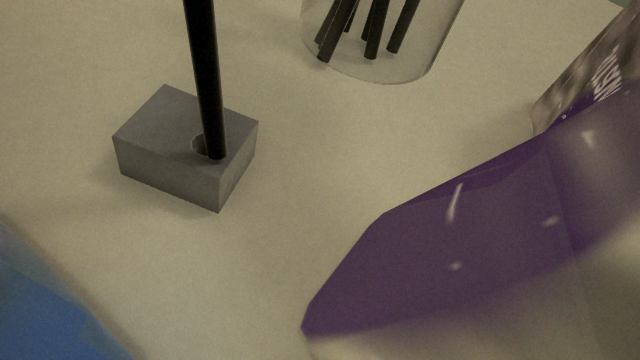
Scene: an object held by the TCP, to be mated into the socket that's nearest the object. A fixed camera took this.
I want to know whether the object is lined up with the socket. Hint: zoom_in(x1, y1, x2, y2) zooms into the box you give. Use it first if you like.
zoom_in(170, 90, 290, 210)
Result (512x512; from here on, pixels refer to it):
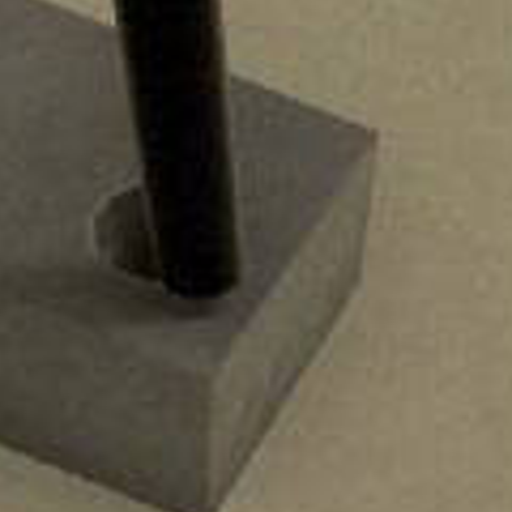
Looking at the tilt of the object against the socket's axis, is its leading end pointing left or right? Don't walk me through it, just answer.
right
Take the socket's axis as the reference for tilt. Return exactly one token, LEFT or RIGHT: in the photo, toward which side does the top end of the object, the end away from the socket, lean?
LEFT
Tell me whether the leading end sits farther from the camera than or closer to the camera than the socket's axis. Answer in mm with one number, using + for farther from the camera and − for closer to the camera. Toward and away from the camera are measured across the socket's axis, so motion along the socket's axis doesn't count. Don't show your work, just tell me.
-6.7
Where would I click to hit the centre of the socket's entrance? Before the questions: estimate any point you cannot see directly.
(163, 231)
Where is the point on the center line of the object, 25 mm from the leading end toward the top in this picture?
(176, 67)
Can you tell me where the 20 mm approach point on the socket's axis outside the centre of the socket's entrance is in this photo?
(164, 81)
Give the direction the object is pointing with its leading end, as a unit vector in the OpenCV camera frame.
[-0.11, 0.61, 0.78]
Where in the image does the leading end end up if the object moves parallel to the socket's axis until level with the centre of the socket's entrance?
(200, 283)
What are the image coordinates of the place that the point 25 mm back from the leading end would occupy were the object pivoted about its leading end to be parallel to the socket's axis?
(206, 69)
